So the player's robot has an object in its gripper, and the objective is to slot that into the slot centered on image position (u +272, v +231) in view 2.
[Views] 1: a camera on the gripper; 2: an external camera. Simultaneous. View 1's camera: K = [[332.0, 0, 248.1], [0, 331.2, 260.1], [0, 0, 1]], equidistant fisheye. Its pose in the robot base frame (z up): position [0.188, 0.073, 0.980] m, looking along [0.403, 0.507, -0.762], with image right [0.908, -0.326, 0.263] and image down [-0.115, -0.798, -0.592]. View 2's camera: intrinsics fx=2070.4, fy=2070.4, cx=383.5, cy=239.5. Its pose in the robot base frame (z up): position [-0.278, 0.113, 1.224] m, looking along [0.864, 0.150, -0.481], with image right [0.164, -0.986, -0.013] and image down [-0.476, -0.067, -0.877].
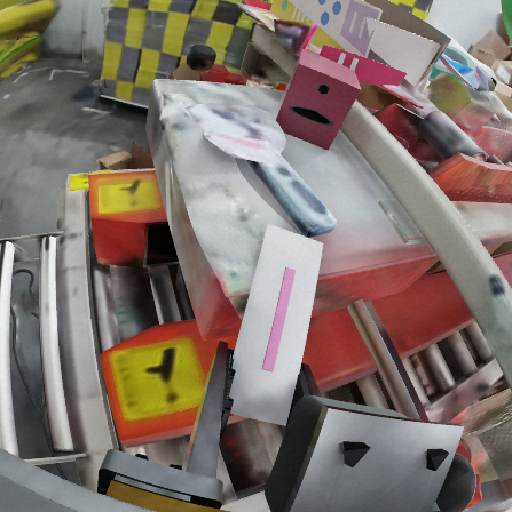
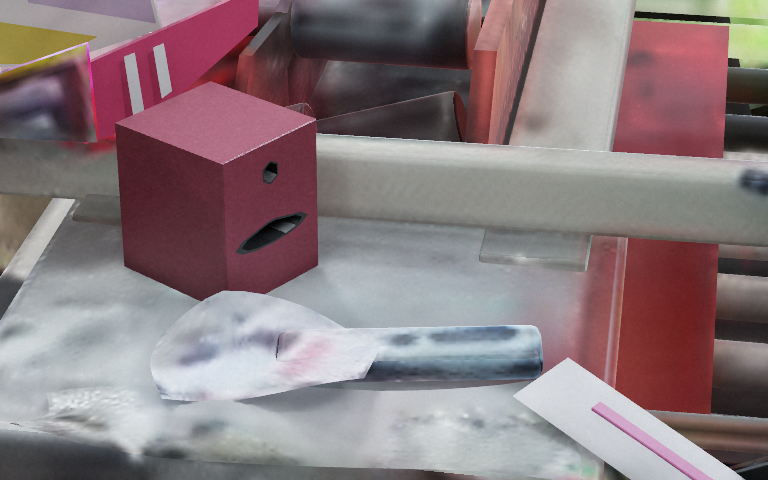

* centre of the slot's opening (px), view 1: (311, 115)
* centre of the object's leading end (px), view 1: (296, 233)
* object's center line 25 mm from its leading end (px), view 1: (286, 278)
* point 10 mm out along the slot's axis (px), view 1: (311, 120)
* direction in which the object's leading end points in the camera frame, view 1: [0.24, -0.87, 0.43]
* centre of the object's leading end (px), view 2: (540, 376)
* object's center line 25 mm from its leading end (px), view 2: (602, 419)
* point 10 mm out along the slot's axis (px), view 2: (293, 240)
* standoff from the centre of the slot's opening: 113.5 mm
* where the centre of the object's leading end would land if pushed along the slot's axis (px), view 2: (276, 266)
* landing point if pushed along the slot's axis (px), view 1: (306, 131)

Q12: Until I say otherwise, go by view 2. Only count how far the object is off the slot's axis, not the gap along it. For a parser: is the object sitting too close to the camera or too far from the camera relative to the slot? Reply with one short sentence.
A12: It is too far from the camera.

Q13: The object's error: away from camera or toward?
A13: Away from the camera.

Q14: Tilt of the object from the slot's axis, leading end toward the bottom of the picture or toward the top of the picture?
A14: up

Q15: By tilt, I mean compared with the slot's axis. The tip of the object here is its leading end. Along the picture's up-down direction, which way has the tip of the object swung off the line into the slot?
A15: Upward

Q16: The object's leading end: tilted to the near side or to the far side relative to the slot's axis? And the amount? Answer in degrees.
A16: 9° to the near side

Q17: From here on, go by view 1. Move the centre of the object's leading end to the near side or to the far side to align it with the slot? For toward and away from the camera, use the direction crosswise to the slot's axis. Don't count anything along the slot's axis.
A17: near side

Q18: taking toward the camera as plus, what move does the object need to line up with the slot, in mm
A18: +14.4 mm

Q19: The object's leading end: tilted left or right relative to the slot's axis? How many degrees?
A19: 4° right

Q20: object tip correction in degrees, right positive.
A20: -4

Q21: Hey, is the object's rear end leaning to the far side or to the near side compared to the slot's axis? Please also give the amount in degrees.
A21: 14° to the far side

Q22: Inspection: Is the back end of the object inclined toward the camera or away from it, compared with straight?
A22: The back end is inclined 14° away from the camera.
